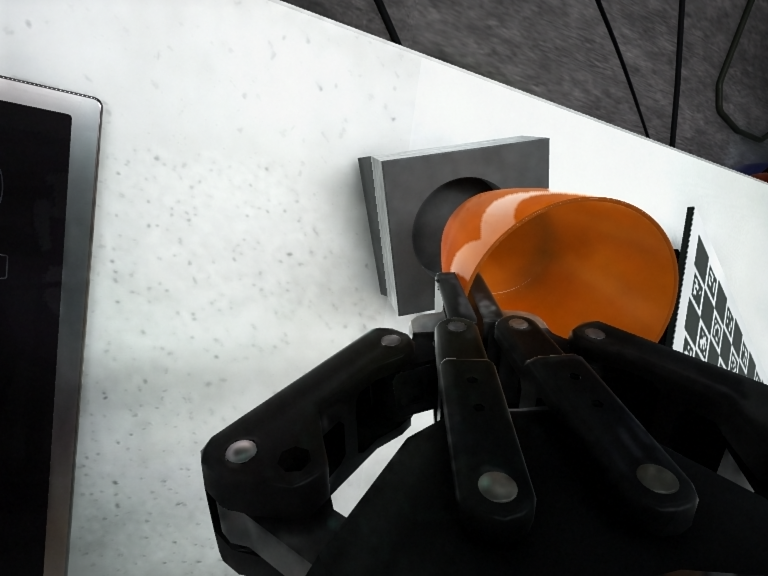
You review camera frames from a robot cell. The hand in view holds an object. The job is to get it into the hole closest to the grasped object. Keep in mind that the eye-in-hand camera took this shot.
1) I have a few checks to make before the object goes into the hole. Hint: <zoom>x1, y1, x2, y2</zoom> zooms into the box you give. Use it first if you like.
<zoom>350, 100, 610, 360</zoom>
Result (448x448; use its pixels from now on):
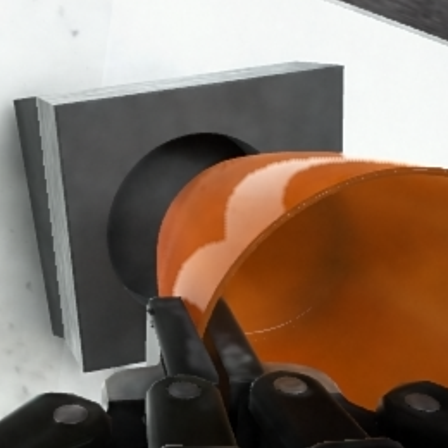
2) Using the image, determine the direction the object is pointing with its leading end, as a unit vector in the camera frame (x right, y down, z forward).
[-0.15, -0.39, 0.91]
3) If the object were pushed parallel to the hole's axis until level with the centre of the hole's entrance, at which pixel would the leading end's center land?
(207,221)
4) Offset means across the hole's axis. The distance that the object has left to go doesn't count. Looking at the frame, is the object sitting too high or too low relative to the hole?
Too high
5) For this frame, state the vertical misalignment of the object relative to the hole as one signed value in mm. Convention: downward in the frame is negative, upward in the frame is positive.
+2.2 mm
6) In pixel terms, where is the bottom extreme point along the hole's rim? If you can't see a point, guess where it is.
(193,318)
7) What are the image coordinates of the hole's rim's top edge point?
(204,132)
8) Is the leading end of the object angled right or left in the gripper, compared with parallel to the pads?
Left
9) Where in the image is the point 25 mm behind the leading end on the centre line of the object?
(274,271)
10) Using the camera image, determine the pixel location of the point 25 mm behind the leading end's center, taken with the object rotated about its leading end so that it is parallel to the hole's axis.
(279,265)
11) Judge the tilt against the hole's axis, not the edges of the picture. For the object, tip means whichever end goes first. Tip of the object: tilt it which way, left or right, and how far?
2° to the left
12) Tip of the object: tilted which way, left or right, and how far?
2° to the right
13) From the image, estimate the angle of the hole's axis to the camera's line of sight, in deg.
24
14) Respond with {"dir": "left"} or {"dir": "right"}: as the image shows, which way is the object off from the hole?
{"dir": "right"}
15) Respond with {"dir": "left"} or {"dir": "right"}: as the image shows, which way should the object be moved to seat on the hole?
{"dir": "left"}
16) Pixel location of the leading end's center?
(240,242)
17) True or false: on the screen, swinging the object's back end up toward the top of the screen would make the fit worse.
False
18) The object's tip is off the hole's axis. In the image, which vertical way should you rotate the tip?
Down
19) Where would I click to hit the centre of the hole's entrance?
(198,228)
